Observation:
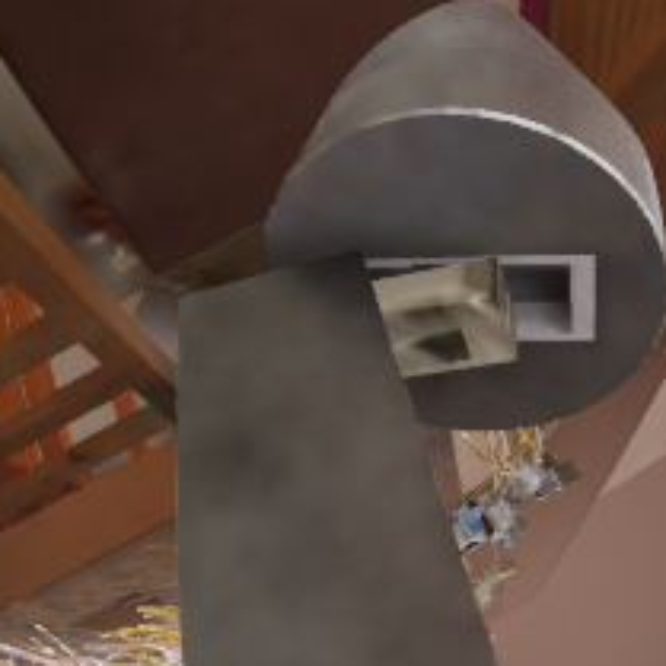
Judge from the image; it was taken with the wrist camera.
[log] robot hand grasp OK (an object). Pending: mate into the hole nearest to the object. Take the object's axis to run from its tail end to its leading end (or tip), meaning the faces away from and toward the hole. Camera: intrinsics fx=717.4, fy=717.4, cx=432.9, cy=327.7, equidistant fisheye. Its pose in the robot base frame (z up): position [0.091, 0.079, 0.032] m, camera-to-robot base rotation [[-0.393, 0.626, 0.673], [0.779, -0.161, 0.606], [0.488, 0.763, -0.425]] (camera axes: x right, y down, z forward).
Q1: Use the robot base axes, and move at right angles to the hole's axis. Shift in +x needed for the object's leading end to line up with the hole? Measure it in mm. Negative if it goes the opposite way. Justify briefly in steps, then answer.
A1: Move right ≈ 7.1 mm, along [-0.24, 0.73, 0.64]
Move away from the camera ≈ -2.2 mm, along [0.97, 0.18, 0.16]
x: 7.1 × -0.24 + -2.2 × 0.97 = -3.8 mm
Answer: -3.8

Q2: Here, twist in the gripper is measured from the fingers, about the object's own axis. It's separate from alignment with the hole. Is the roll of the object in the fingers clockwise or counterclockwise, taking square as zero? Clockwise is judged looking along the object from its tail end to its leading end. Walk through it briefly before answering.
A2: Across its leading end, its midline runs from (308, 325) to (507, 289)
Square in the fingers, that would run from (302, 311) to (510, 304)
So it's rolled about 11° counterclockwise
Answer: counterclockwise

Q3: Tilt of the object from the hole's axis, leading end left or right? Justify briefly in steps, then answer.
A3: Leading end at (403, 308)
10 mm back along its center line: (395, 363)
If it were straight, that would be at (389, 362)
The difference has a component of 6.3 px right
At about 8.18 px/mm, that's 6.3 / 8.18 = 0.8 mm
Its tail end leans asin(0.8 / 10) = 5° that way, so its leading end points left
Answer: left

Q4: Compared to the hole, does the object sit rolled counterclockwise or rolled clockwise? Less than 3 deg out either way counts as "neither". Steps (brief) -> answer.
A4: Across its leading end, its midline runs from (308, 325) to (507, 289)
Matched to the hole, that would run from (303, 314) to (510, 301)
So it's rolled about 9° counterclockwise
Answer: counterclockwise

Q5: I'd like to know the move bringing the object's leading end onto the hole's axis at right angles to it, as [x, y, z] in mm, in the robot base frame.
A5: [-3.8, 4.8, 4.2]

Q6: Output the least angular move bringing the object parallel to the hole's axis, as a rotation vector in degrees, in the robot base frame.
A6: [4, 1, 1]

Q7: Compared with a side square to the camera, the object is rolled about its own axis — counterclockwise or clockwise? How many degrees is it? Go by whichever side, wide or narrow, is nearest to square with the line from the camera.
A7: 25 deg counterclockwise

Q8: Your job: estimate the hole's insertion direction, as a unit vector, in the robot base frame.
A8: [0.00, 0.66, -0.75]

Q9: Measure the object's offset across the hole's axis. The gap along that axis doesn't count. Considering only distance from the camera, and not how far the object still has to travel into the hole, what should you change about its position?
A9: Move it closer to the camera

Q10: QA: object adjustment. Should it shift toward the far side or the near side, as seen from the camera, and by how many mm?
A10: Near side, 2.2 mm
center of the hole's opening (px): (460, 300)
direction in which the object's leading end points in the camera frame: [0.07, -0.69, 0.72]
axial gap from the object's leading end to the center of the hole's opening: 1.4 mm
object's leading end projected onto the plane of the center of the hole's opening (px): (405, 301)
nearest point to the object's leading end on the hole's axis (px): (459, 307)
